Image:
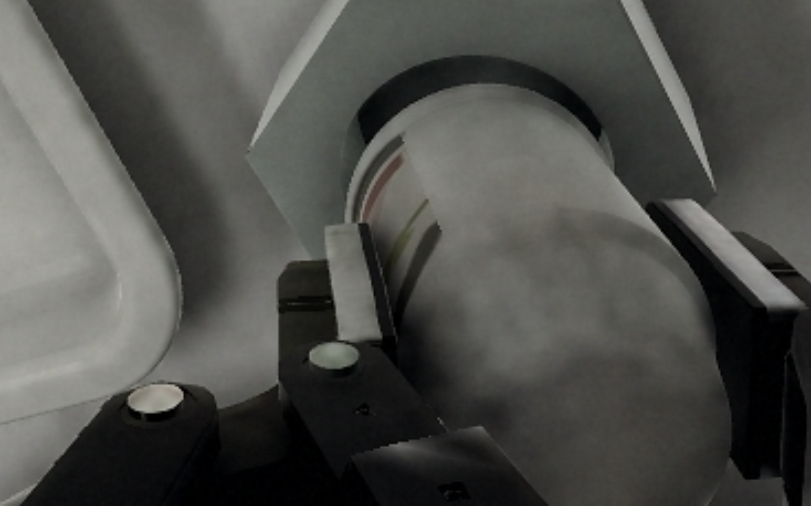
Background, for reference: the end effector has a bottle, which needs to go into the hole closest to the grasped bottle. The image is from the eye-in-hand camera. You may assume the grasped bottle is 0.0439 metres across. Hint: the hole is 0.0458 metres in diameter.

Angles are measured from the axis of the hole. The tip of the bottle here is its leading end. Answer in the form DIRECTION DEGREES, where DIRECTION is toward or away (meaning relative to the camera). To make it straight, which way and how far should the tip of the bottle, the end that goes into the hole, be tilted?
toward 12.6

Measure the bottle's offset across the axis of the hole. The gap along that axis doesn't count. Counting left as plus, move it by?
1.0 mm

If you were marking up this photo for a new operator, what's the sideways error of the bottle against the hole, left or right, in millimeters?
Right, 1.0 mm

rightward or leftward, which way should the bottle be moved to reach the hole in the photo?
leftward

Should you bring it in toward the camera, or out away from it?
In toward the camera

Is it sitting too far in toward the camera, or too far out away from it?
Too far out away from it

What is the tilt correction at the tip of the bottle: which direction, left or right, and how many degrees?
Right, 11.5°
